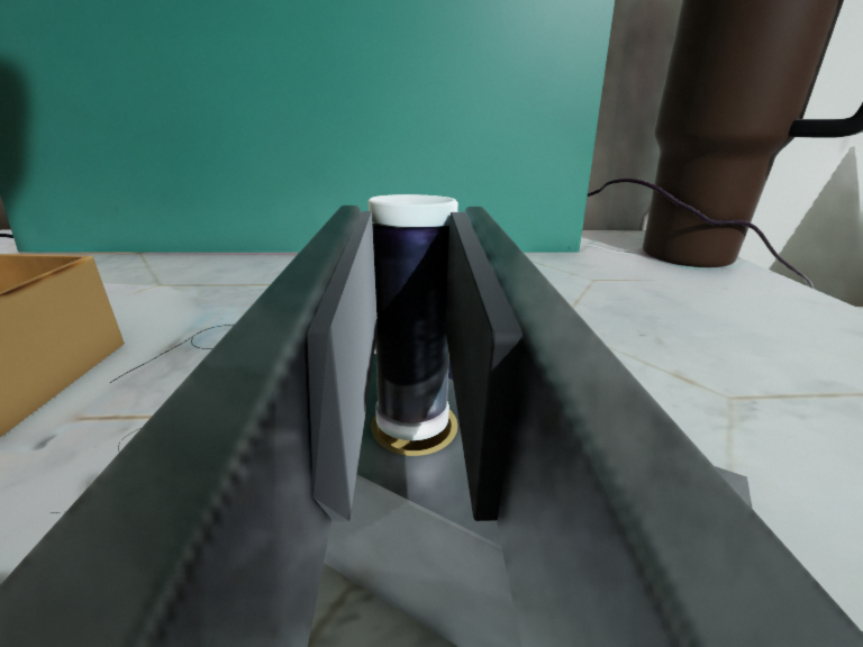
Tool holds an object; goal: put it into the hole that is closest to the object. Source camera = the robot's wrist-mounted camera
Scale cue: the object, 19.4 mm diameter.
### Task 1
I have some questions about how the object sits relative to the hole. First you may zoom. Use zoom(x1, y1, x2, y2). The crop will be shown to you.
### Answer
zoom(160, 30, 610, 480)
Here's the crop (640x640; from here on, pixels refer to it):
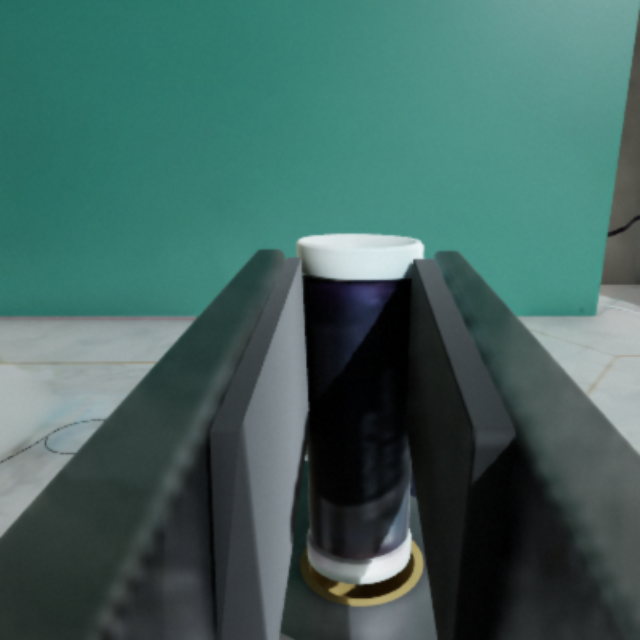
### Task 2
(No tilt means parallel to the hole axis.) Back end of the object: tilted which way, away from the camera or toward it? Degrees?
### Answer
Away from the camera, 4.3°
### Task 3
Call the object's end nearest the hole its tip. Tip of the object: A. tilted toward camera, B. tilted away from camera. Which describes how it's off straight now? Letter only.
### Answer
A
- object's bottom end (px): [359, 553]
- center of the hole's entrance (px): [362, 560]
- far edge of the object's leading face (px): [359, 524]
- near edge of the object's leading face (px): [359, 586]
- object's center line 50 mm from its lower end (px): [360, 287]
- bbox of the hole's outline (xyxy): [309, 528, 414, 598]
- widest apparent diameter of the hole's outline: 105 px
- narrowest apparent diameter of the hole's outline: 70 px
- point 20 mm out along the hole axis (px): [362, 472]
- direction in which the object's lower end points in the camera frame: [-0.02, 0.92, 0.39]
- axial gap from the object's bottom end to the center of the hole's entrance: 2.0 mm
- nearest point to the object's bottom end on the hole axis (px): [362, 552]
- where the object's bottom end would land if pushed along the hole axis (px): [359, 561]
